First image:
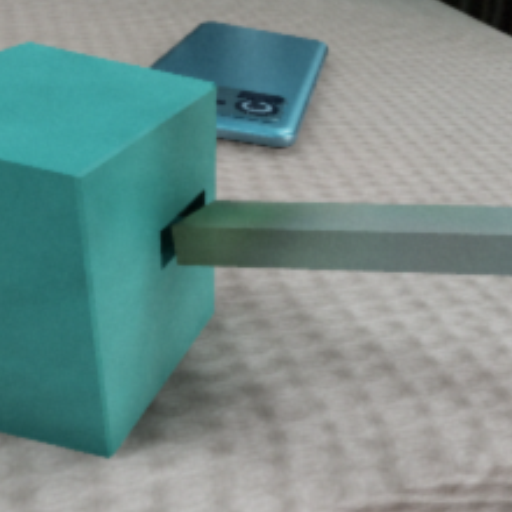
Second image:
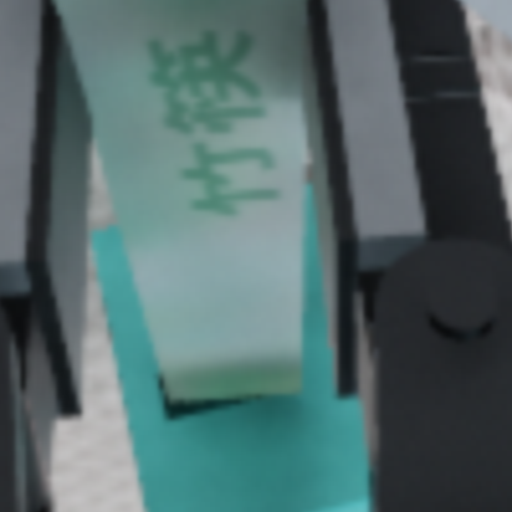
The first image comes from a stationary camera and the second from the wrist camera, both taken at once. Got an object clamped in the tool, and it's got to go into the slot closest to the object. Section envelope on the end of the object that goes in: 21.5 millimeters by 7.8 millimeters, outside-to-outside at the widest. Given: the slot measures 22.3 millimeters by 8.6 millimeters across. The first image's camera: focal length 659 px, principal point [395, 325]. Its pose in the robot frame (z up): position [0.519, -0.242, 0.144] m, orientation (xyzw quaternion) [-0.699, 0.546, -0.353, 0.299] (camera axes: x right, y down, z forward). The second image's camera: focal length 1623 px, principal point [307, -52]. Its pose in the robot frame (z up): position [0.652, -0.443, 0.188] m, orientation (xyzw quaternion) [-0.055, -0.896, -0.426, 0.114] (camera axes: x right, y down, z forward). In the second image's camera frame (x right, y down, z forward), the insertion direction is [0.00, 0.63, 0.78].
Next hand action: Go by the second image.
Swing the object's rear end 11.5° to the far side, pivoting on its leading end. Twist it 9.9° counterclockwise, as seen from its rear end. Move the object 1.1 mm left. Then guide it straight in.
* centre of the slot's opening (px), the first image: [184, 227]
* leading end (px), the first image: [196, 230]
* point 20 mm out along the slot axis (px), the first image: [277, 248]
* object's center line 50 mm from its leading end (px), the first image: [438, 236]
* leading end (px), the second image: [234, 373]
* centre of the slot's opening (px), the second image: [227, 380]
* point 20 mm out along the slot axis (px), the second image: [222, 326]
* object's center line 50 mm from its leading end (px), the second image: [222, 288]
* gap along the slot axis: 3.0 mm
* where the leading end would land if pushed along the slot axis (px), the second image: [234, 381]
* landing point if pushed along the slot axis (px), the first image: [182, 227]
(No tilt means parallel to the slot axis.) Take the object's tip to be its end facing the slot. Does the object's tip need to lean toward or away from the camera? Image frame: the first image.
It needs to lean toward the camera.
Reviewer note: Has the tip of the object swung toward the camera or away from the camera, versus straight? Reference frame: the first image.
The tip has swung 3.8° away from the camera.
